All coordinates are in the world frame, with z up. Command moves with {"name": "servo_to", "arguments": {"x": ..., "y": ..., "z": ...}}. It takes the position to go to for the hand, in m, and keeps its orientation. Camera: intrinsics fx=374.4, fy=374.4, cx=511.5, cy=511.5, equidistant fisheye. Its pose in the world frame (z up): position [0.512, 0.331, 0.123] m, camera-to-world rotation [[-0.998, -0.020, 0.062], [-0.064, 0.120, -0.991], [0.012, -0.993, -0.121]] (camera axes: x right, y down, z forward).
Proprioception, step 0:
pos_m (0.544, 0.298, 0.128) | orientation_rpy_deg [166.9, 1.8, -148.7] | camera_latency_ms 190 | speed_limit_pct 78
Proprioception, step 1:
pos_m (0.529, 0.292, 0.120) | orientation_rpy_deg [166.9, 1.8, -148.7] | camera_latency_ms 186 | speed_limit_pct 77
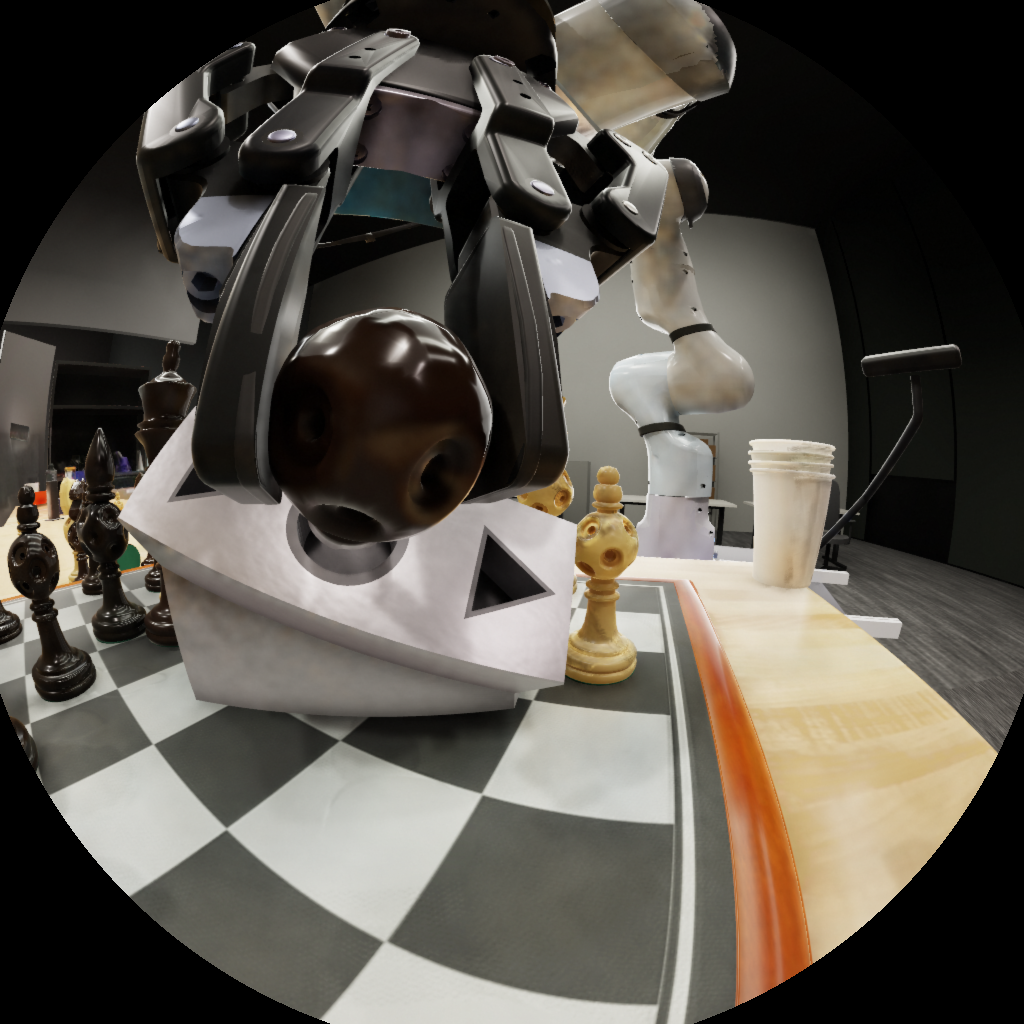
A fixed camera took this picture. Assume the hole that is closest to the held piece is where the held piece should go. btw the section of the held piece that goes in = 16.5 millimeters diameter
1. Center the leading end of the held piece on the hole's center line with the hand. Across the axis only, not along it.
{"name": "servo_to", "arguments": {"x": 0.529, "y": 0.291, "z": 0.121}}
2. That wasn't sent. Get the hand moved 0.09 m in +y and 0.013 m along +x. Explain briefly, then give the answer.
Now at (0.529, 0.292, 0.120)
Move by (0.013, 0.090, 0.000)
x: 0.529 + 0.013 = 0.542
y: 0.292 + 0.090 = 0.382
z: 0.120 + 0.000 = 0.120
=> {"name": "servo_to", "arguments": {"x": 0.542, "y": 0.382, "z": 0.120}}
